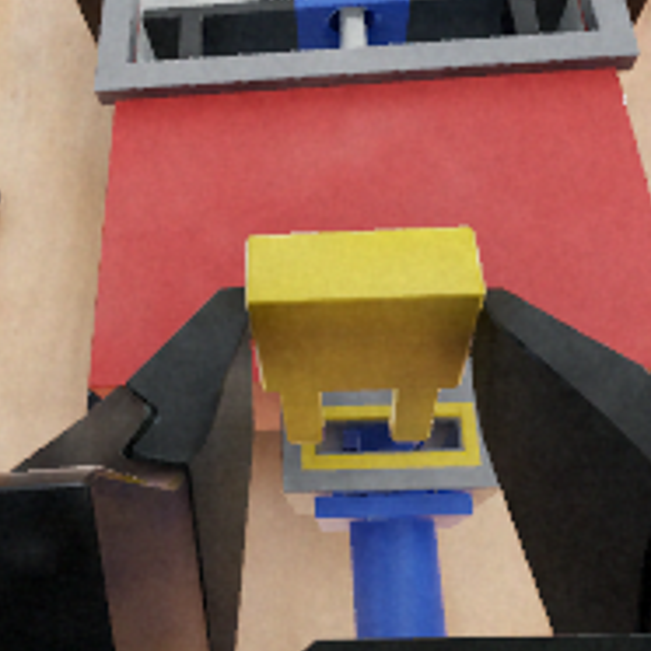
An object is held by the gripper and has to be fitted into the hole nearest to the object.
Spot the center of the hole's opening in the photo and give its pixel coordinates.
(388, 435)
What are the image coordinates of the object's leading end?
(356, 438)
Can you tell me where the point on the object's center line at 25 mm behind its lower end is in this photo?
(358, 382)
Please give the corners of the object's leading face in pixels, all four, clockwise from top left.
(292, 433), (421, 430), (422, 443), (292, 446)
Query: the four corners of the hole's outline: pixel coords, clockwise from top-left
(315, 420), (460, 416), (465, 451), (316, 455)
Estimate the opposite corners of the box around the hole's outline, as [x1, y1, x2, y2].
[315, 416, 465, 455]
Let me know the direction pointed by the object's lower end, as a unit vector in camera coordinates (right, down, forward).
[0.09, 0.61, 0.78]
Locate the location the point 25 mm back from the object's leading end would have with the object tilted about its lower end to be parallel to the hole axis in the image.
(358, 410)
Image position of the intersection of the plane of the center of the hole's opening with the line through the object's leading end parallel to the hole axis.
(356, 443)
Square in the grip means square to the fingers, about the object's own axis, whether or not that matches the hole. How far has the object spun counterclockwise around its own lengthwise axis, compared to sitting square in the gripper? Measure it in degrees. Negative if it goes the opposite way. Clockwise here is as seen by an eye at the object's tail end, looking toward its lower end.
-1
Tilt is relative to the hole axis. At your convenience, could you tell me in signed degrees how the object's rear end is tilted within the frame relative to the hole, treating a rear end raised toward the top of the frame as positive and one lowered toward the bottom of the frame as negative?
+11°
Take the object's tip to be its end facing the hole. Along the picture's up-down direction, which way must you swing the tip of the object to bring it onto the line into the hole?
Upward
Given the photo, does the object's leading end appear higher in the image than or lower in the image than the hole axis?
lower
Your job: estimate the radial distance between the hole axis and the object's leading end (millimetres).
6
